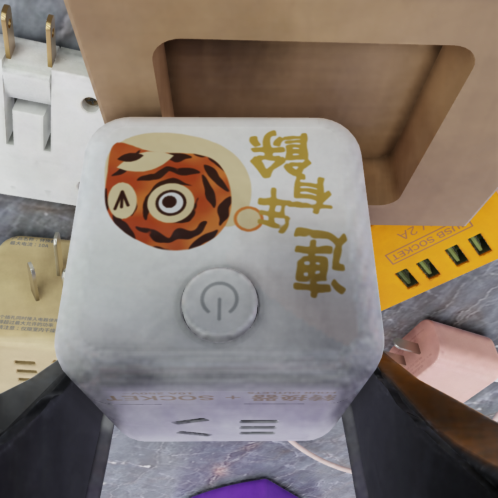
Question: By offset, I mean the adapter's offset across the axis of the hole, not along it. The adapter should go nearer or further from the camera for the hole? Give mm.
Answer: Nearer, 13 mm.

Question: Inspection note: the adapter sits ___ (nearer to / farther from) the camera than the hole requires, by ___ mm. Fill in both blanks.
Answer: Farther from, 13 mm

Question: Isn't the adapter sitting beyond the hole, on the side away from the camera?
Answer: Yes

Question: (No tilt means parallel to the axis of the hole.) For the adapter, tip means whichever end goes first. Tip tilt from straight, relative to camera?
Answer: 4.4° away from the camera.

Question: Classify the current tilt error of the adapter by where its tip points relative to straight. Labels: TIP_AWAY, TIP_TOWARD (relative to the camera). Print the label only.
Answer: TIP_AWAY

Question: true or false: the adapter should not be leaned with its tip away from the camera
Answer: true

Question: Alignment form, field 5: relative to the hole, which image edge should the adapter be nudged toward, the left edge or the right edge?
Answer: Right edge

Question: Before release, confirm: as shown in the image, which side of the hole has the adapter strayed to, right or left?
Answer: Left

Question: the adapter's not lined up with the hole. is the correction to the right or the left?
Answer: to the right
